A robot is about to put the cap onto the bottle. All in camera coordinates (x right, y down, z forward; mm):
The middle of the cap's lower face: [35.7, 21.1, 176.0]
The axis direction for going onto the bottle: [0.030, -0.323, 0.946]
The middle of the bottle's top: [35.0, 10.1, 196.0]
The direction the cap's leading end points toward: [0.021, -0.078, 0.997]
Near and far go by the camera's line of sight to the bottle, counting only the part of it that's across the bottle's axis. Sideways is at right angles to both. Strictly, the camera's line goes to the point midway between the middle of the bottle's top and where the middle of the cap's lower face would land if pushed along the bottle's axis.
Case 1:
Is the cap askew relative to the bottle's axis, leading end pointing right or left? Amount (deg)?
left, 6°
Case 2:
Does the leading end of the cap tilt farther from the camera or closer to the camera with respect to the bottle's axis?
farther
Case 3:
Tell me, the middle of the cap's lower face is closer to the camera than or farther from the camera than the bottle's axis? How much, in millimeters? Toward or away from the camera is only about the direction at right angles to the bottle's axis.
farther, 4.2 mm
